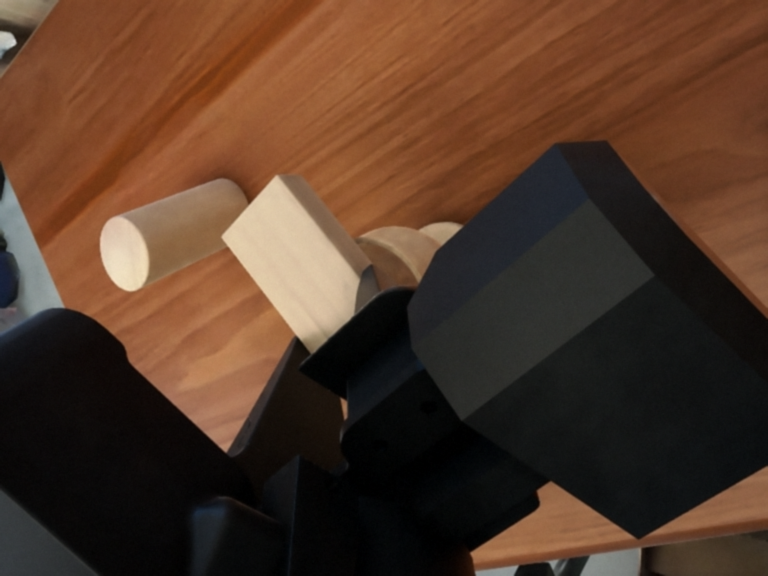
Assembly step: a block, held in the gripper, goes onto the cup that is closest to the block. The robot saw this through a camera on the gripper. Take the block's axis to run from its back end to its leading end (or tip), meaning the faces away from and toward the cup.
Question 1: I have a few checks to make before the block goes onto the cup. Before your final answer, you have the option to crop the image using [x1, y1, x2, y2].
[190, 80, 580, 470]
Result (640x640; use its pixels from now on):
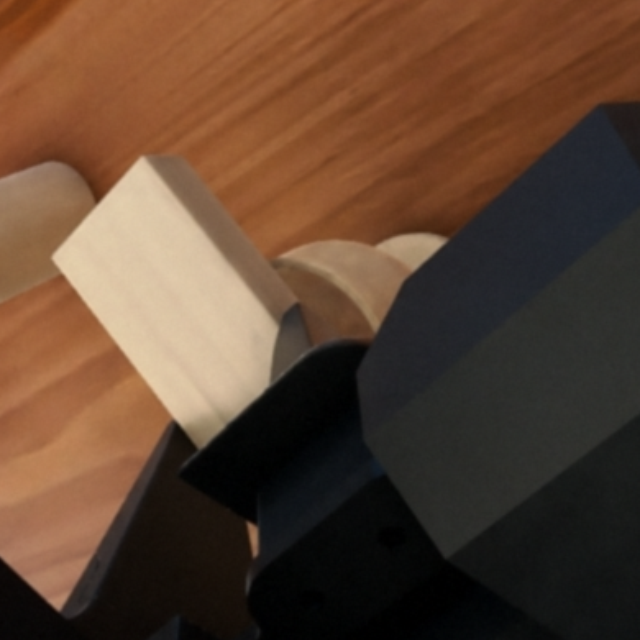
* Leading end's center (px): (274, 378)
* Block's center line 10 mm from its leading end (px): (251, 388)
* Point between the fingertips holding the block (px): (251, 384)
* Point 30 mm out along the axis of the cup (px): (197, 414)
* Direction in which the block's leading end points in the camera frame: [0.40, -0.15, 0.90]
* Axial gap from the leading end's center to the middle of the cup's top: 6.3 mm
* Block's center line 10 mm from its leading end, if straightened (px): (243, 391)
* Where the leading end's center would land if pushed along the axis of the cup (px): (293, 370)
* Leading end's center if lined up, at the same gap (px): (274, 382)

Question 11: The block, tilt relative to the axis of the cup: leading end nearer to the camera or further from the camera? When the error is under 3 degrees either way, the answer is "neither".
Further

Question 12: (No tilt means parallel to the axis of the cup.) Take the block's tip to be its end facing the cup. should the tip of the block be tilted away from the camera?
no
